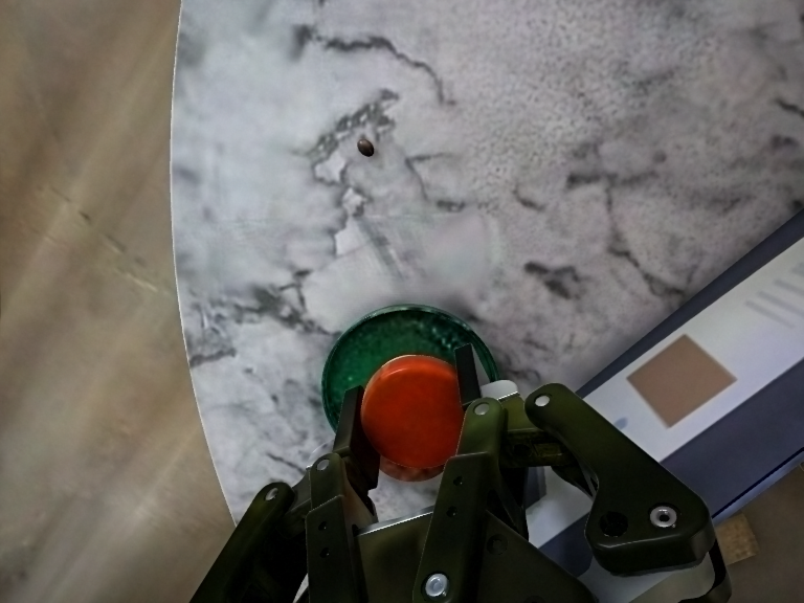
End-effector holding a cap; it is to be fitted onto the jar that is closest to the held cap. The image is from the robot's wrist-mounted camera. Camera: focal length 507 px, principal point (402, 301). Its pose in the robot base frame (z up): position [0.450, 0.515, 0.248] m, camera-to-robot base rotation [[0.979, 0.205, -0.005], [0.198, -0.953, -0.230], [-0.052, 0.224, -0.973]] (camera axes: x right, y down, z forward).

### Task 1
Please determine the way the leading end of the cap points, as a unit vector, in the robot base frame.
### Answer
[0.00, 0.11, -0.99]
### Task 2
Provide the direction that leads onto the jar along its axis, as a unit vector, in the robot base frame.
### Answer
[0.00, 0.00, -1.00]
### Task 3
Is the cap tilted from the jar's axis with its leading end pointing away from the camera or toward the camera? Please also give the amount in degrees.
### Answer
toward, 7°
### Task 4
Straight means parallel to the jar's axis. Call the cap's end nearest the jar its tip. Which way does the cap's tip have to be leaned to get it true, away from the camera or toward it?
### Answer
Away
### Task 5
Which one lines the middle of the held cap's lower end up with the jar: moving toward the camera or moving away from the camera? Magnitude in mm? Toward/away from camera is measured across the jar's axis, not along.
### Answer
away, 21.3 mm
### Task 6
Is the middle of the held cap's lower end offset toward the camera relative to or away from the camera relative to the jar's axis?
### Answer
toward
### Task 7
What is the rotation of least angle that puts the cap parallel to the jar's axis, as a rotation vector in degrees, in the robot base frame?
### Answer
[-7, 0, 0]
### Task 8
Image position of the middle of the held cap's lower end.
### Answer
(418, 406)
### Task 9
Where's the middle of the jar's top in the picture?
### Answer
(411, 439)
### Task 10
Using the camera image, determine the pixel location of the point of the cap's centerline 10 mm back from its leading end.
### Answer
(417, 420)
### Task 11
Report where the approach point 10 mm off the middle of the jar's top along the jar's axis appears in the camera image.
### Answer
(411, 451)
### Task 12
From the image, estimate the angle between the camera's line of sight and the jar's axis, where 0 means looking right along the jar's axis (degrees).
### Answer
28°
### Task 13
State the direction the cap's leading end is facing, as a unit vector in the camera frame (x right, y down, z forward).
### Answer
[0.07, -0.33, 0.94]
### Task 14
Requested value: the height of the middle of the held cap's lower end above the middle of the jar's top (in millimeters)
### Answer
13.1 mm
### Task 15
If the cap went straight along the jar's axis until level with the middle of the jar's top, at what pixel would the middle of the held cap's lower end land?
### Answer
(419, 392)
